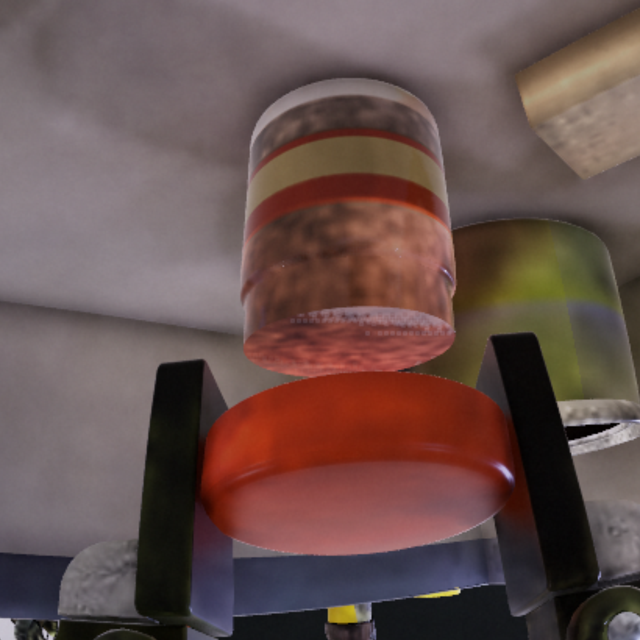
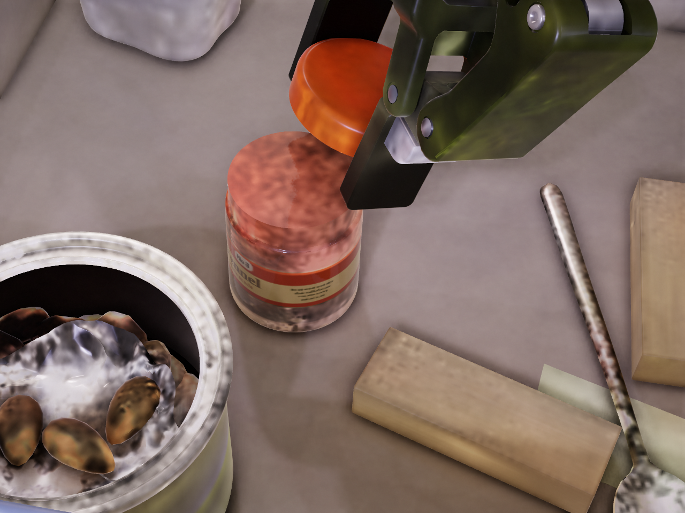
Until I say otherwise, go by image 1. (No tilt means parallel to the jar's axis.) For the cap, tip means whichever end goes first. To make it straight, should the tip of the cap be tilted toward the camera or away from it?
The tip should be tilted 16° toward the camera.
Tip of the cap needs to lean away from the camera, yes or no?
No
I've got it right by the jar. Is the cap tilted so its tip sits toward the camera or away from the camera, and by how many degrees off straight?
Tip away from the camera, 16°
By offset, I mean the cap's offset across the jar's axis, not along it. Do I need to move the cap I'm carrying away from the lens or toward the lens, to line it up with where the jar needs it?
I need to move it away from the lens.
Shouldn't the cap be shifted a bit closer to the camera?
No
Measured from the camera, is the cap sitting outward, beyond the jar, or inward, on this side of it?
Inward
